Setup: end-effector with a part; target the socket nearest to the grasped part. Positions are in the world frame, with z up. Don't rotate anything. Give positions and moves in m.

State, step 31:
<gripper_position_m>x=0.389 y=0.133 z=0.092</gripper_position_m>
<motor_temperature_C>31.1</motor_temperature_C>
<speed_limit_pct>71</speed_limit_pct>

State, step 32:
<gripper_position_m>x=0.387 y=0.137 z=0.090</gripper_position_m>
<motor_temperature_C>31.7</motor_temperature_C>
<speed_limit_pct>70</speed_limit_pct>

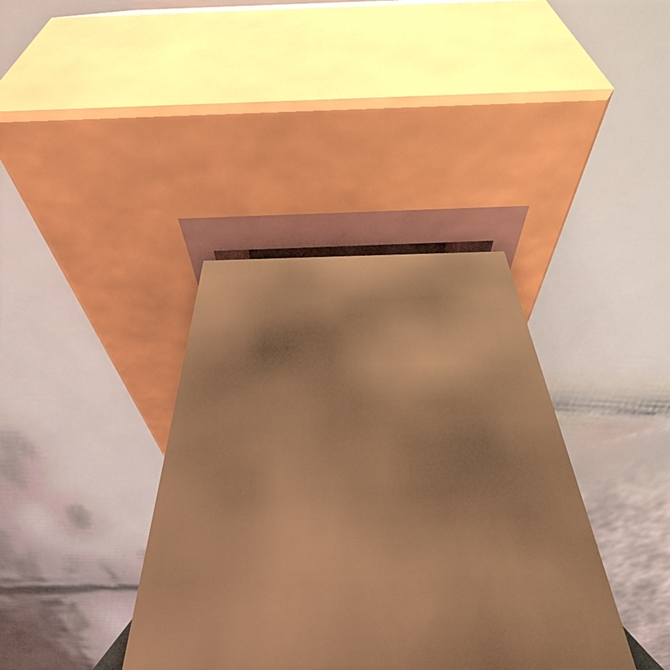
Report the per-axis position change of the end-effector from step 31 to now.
x=-0.002 y=0.004 z=-0.002
